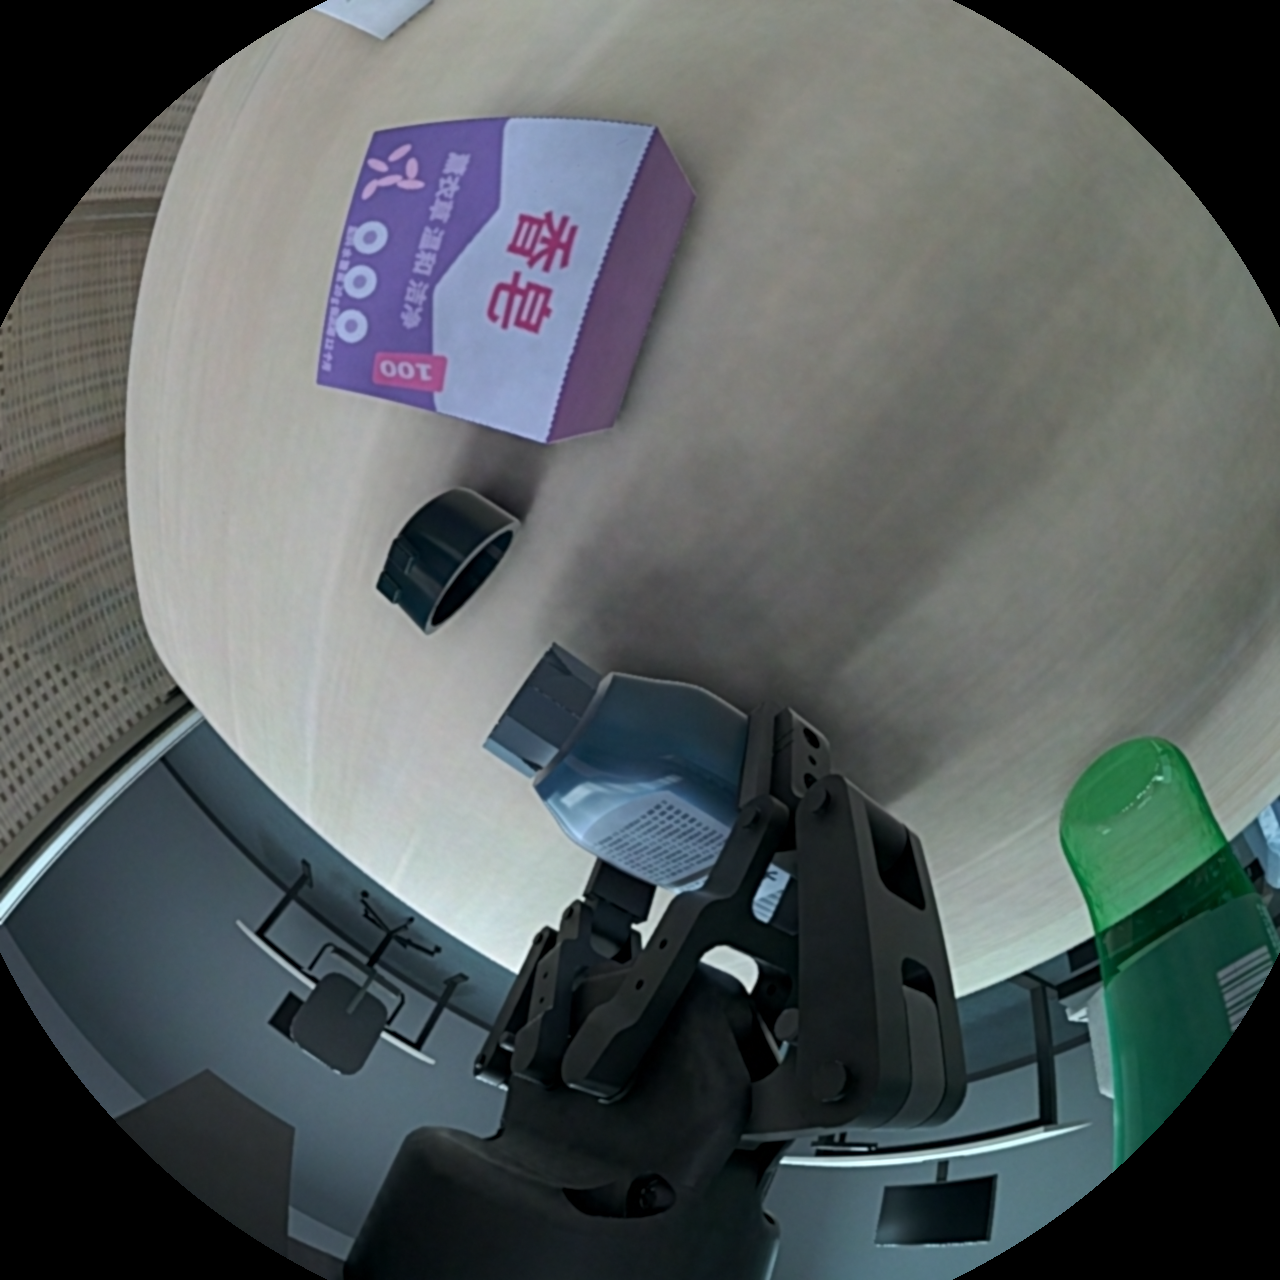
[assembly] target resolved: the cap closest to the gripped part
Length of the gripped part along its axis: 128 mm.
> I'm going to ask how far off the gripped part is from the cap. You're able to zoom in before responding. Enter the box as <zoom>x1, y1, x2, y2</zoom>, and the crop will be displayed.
<zoom>200, 410, 830, 1040</zoom>
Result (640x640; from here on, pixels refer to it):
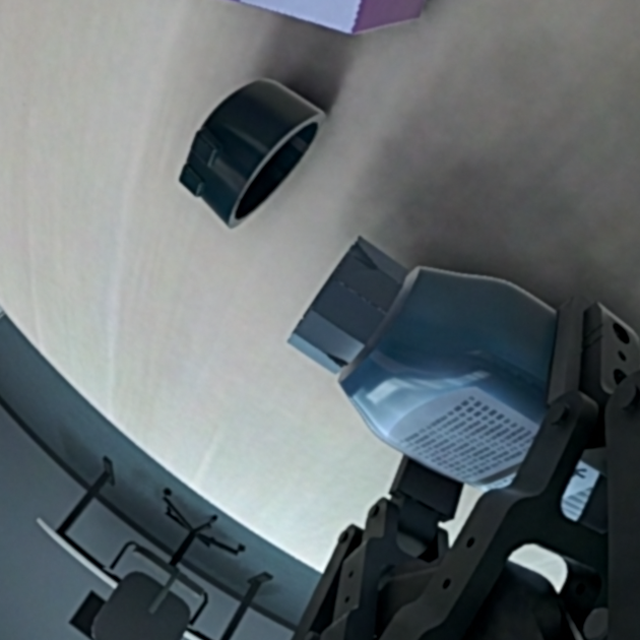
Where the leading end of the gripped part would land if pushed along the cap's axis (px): [238, 216]
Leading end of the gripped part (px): [322, 287]
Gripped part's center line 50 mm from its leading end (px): [467, 386]
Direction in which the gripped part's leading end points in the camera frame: [-0.79, -0.59, -0.16]

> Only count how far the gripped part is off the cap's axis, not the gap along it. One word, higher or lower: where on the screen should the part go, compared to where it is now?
higher

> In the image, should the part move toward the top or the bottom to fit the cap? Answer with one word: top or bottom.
top
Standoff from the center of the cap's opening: 30 mm
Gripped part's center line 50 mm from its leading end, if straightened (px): [461, 396]
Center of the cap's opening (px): [276, 171]

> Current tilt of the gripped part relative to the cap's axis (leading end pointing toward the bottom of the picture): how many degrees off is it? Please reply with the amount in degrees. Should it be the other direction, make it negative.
4

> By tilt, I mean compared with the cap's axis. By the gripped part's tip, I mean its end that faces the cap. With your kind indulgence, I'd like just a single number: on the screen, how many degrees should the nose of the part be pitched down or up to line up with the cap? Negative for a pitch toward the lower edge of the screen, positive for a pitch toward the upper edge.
+4°
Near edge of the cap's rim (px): [268, 158]
